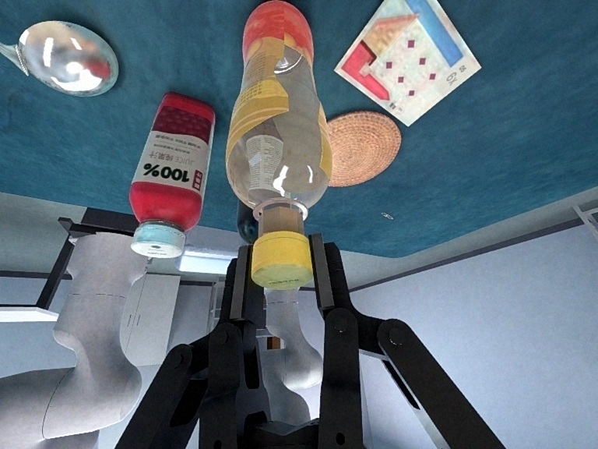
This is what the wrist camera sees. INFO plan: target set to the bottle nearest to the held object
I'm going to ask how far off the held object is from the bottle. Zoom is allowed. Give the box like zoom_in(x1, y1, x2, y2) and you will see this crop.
zoom_in(240, 200, 340, 300)
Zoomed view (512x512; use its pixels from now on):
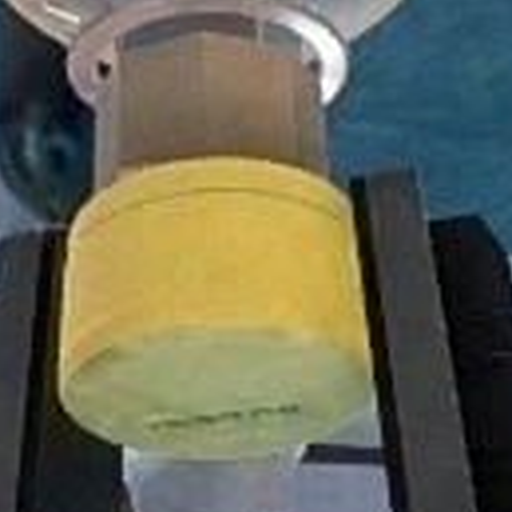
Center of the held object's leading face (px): (218, 243)
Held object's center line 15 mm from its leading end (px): (221, 379)
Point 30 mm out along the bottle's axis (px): (218, 499)
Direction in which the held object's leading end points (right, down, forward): [-0.06, -0.79, 0.61]
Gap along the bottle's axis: 5.2 mm
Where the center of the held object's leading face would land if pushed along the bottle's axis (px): (217, 196)

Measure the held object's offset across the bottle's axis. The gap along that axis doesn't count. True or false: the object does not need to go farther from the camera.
False

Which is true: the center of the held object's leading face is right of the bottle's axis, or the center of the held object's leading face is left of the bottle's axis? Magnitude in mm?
Right, 0.6 mm

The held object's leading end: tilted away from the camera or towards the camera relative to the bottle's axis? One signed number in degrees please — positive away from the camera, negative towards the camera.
10

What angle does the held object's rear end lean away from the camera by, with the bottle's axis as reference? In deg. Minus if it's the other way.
-10
